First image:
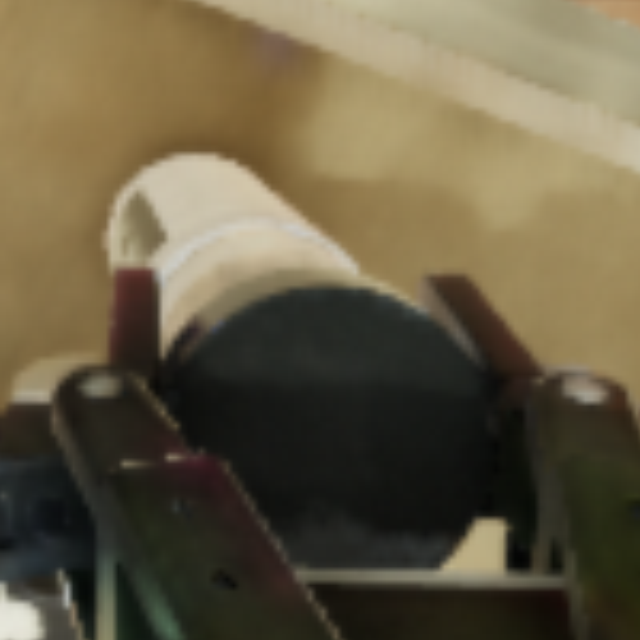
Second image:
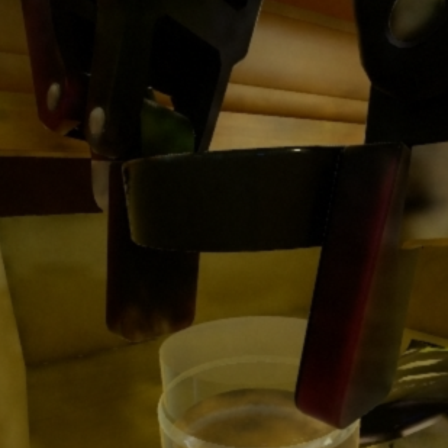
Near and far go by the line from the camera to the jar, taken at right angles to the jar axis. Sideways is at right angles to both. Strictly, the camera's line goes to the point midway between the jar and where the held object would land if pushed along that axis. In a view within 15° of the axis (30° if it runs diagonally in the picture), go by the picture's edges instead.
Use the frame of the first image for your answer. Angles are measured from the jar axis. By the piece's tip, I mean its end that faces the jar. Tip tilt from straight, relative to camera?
4° away from the camera.

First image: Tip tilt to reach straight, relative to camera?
4° toward the camera.

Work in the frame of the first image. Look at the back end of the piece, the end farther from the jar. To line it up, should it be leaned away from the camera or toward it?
Away
